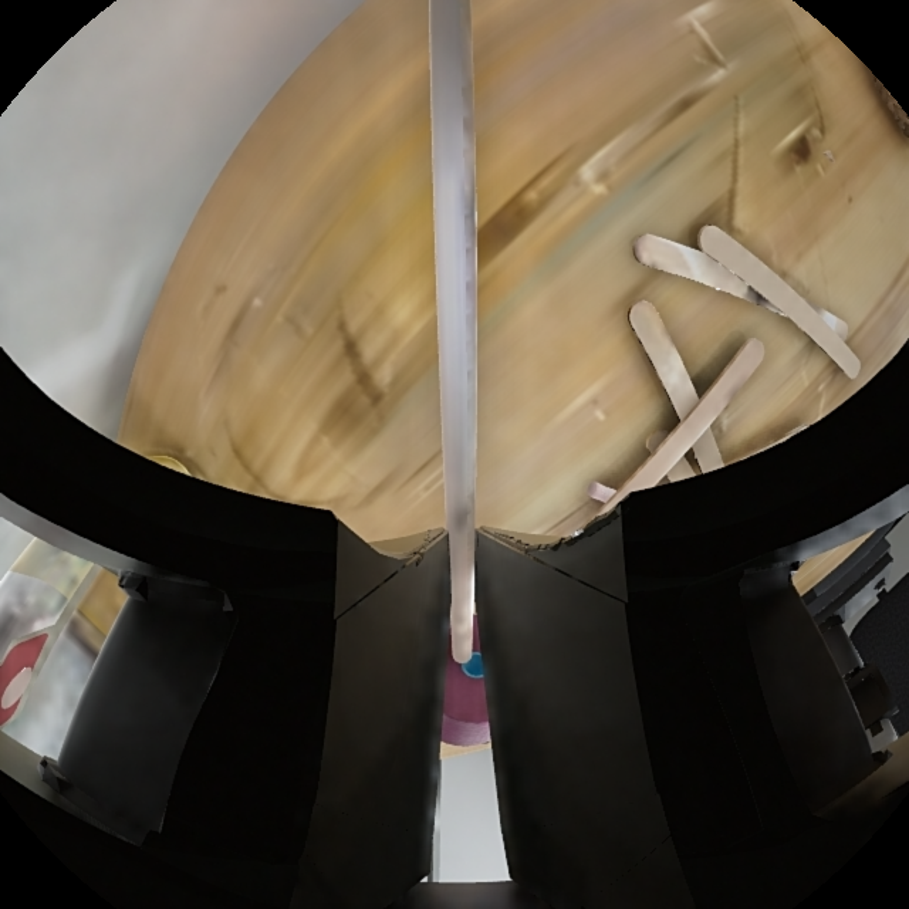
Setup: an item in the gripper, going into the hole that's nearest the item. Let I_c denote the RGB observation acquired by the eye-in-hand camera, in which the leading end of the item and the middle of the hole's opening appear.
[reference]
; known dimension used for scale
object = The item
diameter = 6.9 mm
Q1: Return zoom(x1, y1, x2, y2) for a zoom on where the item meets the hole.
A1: zoom(380, 570, 530, 720)
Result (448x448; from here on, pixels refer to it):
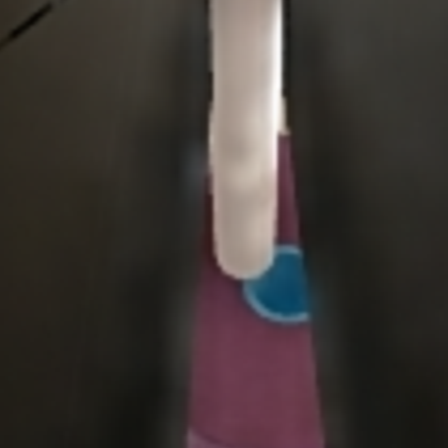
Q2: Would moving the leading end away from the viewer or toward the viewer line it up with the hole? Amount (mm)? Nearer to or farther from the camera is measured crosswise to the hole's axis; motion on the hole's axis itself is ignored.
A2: toward, 0.8 mm
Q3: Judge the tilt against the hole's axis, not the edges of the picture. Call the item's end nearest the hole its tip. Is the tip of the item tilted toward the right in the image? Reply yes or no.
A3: yes
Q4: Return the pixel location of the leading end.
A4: (245, 255)
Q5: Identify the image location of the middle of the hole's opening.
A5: (286, 283)
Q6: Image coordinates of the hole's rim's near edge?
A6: (276, 313)
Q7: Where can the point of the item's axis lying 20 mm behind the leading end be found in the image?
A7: (244, 172)
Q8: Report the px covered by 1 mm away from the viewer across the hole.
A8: 6.9
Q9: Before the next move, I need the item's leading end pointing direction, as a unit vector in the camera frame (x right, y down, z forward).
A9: [0.02, 0.84, 0.54]
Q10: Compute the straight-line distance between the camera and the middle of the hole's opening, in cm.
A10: 14.9 cm
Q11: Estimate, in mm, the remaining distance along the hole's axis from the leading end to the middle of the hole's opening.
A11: 2.3 mm
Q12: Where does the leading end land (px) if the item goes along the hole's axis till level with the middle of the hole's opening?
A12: (242, 263)
